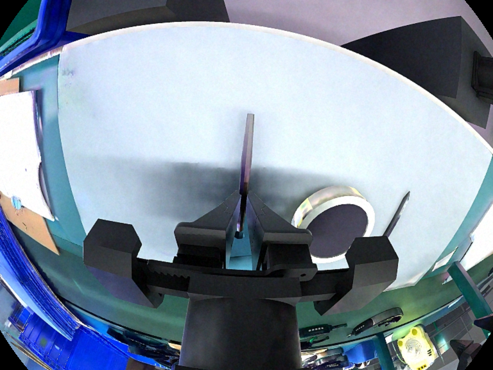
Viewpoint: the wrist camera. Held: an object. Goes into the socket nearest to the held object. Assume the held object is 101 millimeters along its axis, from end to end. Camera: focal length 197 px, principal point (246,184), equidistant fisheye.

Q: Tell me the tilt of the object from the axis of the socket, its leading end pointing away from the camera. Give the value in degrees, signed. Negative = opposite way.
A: -1

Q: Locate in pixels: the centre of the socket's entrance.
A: (238,234)

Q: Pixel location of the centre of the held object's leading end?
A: (239,229)

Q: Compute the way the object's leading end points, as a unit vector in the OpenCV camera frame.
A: [-0.09, 0.89, 0.44]

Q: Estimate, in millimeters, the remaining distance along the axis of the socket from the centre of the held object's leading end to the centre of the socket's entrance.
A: 6.8 mm

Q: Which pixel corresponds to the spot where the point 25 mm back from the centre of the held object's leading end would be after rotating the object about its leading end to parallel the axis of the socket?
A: (243,207)

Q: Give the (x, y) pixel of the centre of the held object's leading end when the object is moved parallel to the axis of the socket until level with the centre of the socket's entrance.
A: (238,235)

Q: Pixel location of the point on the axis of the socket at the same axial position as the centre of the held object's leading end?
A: (239,229)

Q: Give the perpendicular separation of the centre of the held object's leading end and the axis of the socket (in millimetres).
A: 0.3
